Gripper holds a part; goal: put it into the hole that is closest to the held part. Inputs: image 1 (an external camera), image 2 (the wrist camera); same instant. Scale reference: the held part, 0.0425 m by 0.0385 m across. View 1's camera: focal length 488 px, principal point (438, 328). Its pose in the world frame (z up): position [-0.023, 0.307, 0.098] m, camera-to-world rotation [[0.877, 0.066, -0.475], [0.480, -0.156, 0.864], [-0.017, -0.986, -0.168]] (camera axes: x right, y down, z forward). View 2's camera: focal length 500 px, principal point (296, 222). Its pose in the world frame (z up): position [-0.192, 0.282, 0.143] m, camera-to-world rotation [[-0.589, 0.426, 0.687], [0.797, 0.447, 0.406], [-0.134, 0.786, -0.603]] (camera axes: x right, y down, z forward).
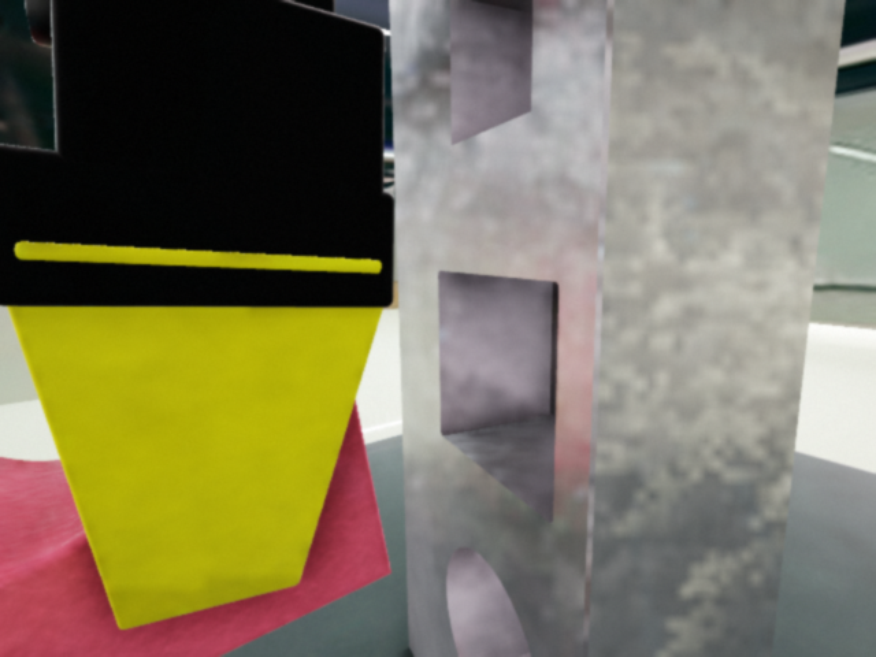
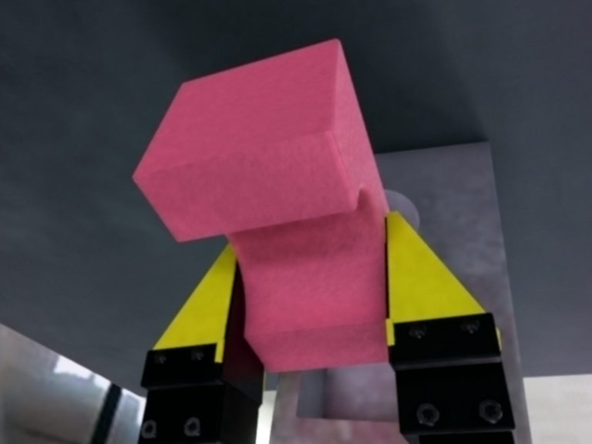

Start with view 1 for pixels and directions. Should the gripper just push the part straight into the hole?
Not yet. Tilt the part's tail end 8 deg toward the top of the picture, pivoting on its leading end. Roll it 5 deg clockwise, as seen from its tail end. Shift the part 2.8 mm toward the top of the picture. Then guide it straight in.
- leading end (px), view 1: (327, 415)
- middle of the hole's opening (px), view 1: (485, 376)
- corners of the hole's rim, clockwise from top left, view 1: (438, 270), (559, 282), (553, 525), (440, 434)
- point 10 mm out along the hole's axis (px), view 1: (441, 382)
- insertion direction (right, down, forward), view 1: [0.91, -0.09, 0.41]
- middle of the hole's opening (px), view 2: (363, 361)
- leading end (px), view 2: (338, 311)
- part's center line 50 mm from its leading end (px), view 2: (284, 194)
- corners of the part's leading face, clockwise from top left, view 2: (283, 274), (403, 256), (410, 360), (267, 372)
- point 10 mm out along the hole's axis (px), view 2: (357, 349)
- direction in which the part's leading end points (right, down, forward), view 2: [0.33, 0.70, 0.63]
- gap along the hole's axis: 32.9 mm
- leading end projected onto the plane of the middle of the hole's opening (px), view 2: (358, 355)
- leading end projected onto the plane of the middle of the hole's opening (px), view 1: (489, 389)
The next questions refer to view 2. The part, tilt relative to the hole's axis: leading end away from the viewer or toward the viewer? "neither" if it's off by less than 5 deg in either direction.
toward
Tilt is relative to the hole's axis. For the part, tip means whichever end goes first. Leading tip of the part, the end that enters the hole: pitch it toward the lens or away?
Away
